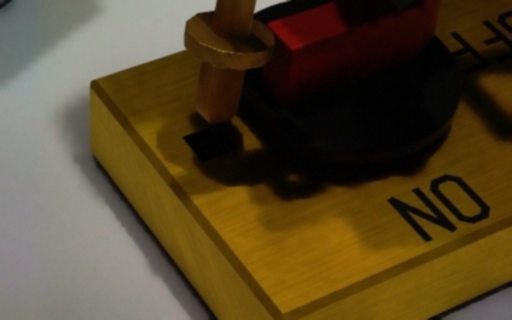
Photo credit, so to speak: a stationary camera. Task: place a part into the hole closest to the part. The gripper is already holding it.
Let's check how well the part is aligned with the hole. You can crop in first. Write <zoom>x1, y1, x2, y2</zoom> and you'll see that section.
<zoom>70, 0, 290, 220</zoom>
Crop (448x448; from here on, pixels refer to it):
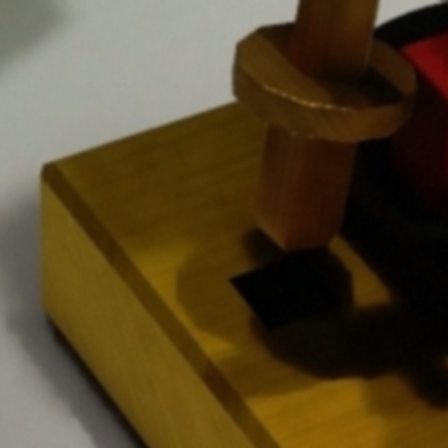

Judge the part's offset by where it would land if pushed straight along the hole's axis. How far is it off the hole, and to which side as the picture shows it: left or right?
0.7 mm to the right

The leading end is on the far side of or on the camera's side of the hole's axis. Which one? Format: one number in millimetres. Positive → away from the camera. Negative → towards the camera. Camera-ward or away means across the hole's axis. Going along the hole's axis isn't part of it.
-1.6

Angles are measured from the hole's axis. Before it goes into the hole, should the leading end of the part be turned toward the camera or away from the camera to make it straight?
away

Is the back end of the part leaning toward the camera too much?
No

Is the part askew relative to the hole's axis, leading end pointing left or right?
left

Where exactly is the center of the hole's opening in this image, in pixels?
[284, 291]

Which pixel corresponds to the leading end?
[293, 236]

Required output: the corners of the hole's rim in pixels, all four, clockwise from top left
[233, 280], [298, 257], [336, 302], [271, 326]

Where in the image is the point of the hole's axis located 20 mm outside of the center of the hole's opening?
[291, 183]

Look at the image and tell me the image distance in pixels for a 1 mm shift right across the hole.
7.1

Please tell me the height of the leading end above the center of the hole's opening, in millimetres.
11.8 mm

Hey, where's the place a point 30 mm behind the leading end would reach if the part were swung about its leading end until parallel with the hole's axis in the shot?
[305, 65]

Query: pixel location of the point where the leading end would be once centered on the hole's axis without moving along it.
[288, 228]

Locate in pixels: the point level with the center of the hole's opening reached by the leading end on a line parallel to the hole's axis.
[289, 299]
